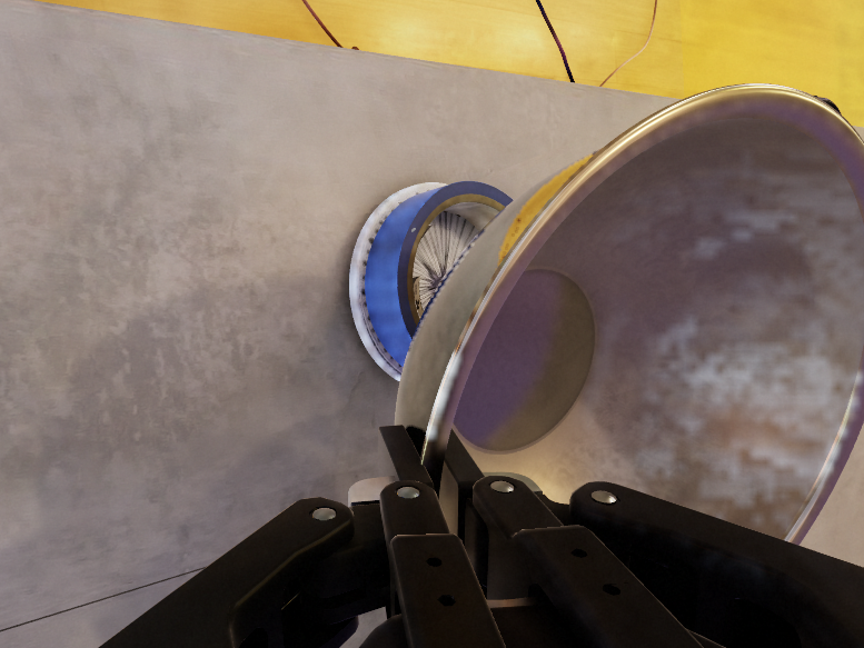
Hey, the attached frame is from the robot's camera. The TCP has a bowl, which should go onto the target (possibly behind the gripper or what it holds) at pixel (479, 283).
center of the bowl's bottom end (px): (522, 362)
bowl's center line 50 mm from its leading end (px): (623, 405)
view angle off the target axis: 45 deg
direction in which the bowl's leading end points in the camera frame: [-0.40, -0.28, 0.87]
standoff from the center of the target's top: 29.0 mm
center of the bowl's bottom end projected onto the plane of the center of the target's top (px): (472, 359)
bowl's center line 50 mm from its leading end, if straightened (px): (636, 370)
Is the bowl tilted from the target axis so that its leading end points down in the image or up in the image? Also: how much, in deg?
up, 14 deg
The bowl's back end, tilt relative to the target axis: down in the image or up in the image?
down
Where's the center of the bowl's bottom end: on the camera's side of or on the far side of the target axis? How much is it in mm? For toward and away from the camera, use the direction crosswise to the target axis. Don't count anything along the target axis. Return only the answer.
camera's side, 4.5 mm
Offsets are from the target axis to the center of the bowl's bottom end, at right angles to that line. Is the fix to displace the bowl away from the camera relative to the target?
Yes
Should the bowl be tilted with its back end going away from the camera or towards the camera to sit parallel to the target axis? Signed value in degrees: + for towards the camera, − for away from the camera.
-5
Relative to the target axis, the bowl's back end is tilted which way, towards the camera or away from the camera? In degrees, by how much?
towards, 5 deg
